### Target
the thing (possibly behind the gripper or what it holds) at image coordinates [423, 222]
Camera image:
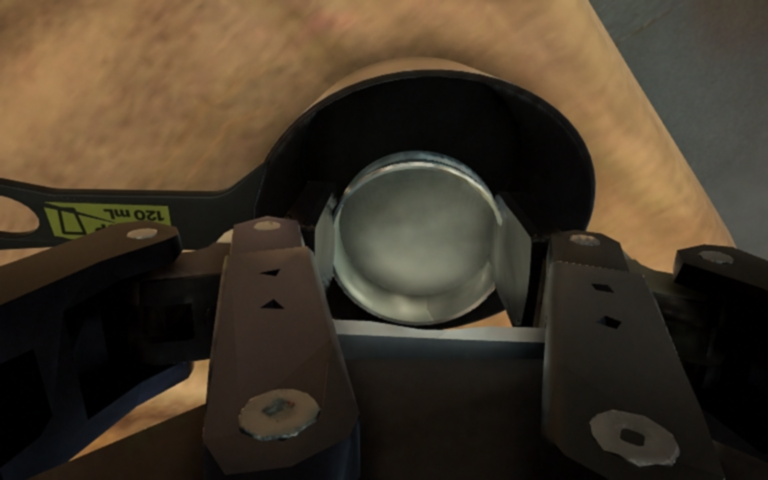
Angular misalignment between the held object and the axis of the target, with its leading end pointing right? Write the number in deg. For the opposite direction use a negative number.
6

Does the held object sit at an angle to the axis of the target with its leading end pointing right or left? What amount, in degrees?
right, 6 degrees

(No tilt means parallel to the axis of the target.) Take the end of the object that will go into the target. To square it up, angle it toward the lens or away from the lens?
Toward the lens

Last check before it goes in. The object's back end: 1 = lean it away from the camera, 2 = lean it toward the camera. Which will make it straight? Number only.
1

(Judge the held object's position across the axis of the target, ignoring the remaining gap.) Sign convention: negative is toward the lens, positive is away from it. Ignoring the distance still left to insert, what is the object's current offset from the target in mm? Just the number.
-2.0

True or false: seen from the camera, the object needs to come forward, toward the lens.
False
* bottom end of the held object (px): [417, 227]
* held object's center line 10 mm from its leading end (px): [416, 245]
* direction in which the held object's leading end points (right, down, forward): [0.06, -0.46, 0.89]
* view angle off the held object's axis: 26 degrees
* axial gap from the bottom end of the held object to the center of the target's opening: 4.4 mm
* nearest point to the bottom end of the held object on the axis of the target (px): [425, 231]
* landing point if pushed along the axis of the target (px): [415, 218]
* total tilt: 11 degrees
